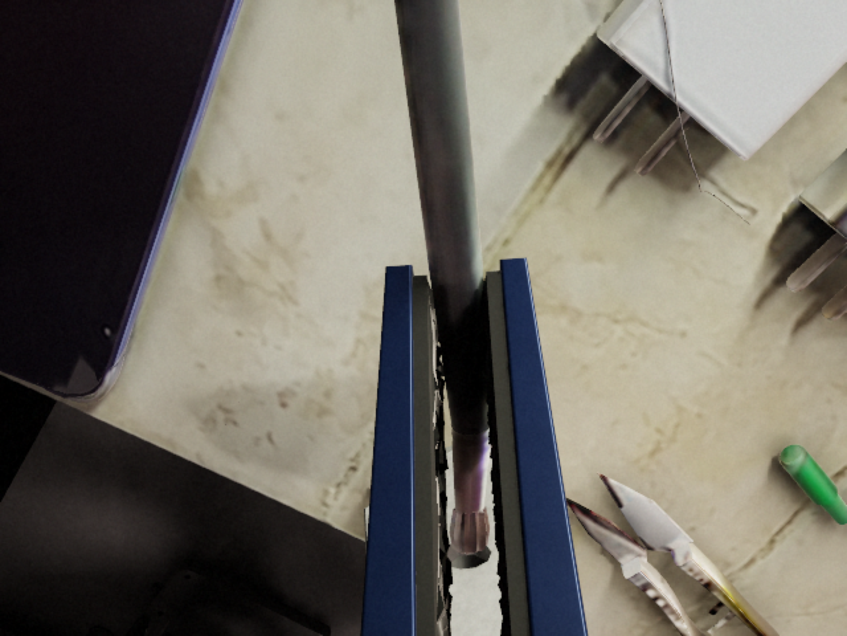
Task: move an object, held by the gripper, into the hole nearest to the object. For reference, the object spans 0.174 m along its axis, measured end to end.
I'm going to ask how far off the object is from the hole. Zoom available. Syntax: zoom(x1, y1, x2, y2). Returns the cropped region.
zoom(320, 406, 550, 636)
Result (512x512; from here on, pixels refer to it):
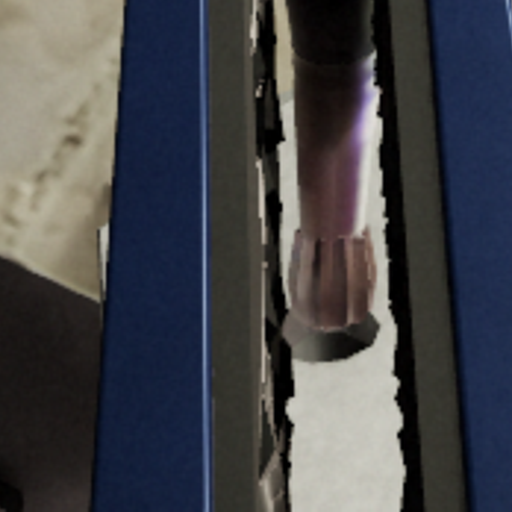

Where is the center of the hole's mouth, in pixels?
(323, 327)

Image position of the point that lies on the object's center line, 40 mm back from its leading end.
(316, 69)

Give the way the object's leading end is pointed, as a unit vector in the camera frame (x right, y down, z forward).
[0.07, 0.70, 0.71]

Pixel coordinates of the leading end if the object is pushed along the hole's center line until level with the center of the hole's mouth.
(340, 382)

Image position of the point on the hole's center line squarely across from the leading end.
(315, 263)

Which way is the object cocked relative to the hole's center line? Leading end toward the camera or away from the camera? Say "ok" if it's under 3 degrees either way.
Toward

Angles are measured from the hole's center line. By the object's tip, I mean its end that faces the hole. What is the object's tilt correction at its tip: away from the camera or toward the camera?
The tip needs 10° away from the camera.

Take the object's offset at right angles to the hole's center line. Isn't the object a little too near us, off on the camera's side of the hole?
Yes

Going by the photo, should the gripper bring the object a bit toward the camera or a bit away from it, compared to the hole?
A bit away from the camera, 5.8 mm.
